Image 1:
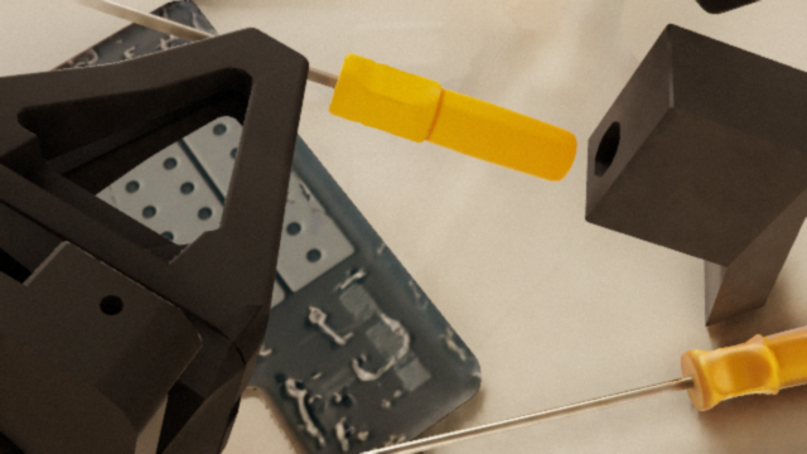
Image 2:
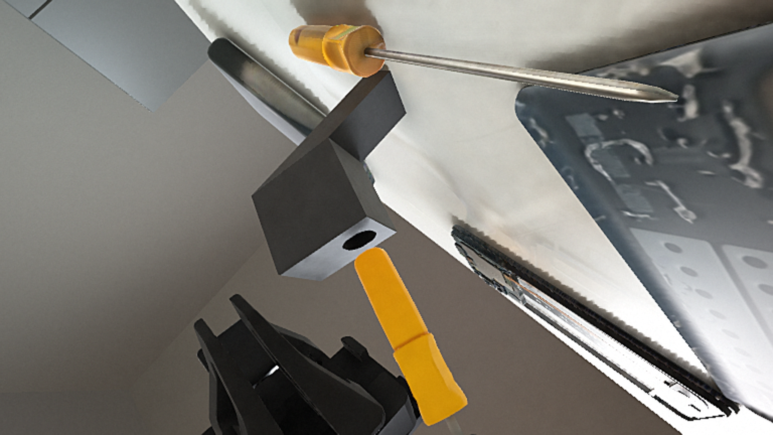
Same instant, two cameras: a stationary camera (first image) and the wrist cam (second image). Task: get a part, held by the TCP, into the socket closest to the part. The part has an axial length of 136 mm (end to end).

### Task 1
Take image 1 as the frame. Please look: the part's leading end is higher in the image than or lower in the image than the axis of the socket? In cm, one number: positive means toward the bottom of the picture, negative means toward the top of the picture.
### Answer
0.44

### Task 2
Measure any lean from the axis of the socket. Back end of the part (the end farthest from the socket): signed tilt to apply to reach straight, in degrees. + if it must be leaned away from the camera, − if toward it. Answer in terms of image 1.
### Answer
-2°

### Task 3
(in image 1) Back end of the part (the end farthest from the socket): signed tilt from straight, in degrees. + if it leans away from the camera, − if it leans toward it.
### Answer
2°

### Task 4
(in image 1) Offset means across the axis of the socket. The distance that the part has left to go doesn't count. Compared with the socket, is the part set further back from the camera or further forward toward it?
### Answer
Further forward

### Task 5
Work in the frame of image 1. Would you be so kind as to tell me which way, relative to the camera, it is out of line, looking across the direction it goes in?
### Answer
Toward the camera
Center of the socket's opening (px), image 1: (607, 149)
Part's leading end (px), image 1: (570, 159)
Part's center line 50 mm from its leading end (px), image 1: (342, 85)
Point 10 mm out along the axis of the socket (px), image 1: (563, 135)
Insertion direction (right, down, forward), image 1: [0.94, 0.30, 0.15]
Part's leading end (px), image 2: (367, 253)
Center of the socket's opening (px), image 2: (359, 240)
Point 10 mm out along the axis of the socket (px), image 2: (371, 265)
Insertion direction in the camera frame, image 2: [-0.42, -0.81, 0.41]
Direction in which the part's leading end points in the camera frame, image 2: [-0.44, -0.80, 0.40]
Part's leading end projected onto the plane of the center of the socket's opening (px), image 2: (358, 234)
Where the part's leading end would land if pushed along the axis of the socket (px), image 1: (602, 170)
